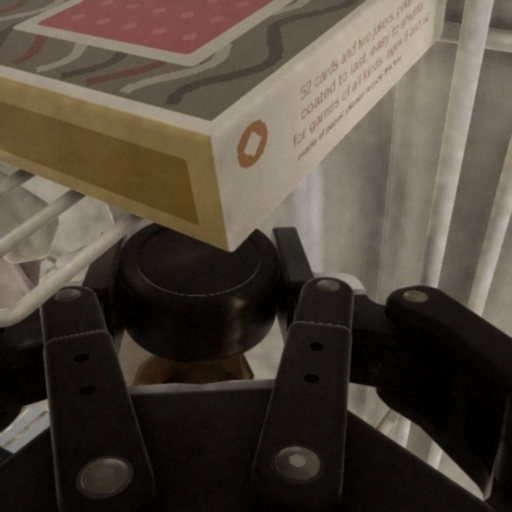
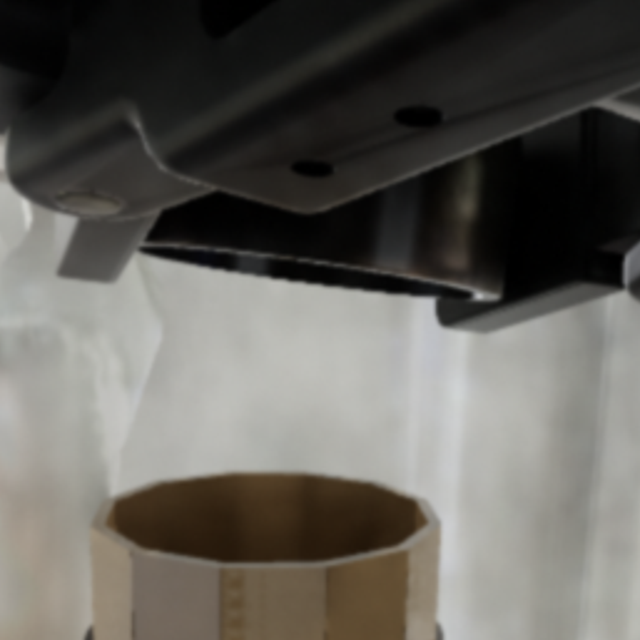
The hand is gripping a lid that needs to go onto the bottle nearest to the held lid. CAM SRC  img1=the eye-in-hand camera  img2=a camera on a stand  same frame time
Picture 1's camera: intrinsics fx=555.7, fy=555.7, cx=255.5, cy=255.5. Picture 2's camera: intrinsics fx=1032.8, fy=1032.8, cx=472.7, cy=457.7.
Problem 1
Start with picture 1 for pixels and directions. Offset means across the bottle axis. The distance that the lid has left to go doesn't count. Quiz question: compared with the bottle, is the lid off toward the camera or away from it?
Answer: Away from it
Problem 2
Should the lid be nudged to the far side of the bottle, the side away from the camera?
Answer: No
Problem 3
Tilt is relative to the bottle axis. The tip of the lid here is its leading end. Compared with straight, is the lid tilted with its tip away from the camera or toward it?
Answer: It's tilted with its tip toward the camera.
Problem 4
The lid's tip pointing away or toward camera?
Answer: toward
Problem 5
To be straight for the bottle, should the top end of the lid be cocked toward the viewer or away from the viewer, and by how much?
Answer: Toward the viewer, 5°
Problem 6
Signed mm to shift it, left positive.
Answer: 7.5 mm
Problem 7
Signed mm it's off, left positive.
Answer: -7.5 mm
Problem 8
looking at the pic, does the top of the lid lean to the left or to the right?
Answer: right
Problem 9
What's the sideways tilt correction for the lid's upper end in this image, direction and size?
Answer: Left, 8°
